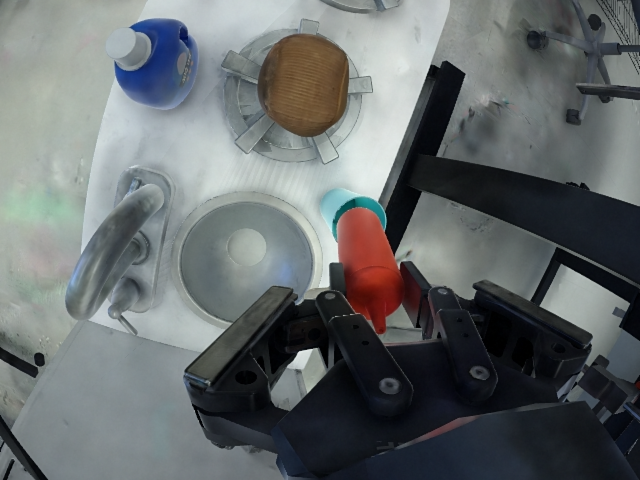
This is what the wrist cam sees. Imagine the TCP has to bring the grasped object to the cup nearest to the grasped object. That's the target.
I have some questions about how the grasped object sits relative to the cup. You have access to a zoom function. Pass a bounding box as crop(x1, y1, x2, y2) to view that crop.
crop(220, 90, 500, 370)
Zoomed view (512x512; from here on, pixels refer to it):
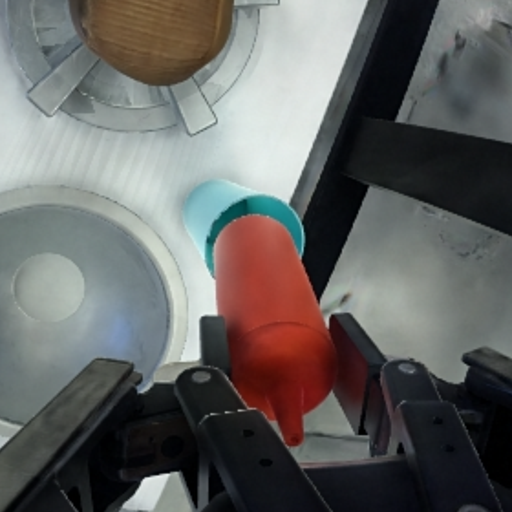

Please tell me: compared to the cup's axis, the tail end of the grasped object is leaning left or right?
left

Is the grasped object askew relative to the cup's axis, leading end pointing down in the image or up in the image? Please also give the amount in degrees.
up, 7.0°

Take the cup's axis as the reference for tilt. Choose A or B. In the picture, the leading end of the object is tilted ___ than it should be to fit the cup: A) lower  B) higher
B

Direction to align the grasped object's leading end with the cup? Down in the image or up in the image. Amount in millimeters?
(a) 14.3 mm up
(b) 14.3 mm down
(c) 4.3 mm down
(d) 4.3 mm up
c

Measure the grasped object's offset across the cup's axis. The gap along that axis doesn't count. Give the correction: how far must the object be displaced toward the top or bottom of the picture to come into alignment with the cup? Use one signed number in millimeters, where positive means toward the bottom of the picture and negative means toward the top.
+4.3 mm
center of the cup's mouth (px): (256, 246)
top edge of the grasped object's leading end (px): (255, 213)
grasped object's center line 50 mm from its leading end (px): (267, 312)
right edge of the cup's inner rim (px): (302, 243)
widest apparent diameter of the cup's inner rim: 102 px
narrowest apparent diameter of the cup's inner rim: 90 px
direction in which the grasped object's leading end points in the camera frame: [0.02, -0.46, 0.89]
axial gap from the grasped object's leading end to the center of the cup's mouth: 18.5 mm
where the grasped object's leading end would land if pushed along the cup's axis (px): (239, 238)
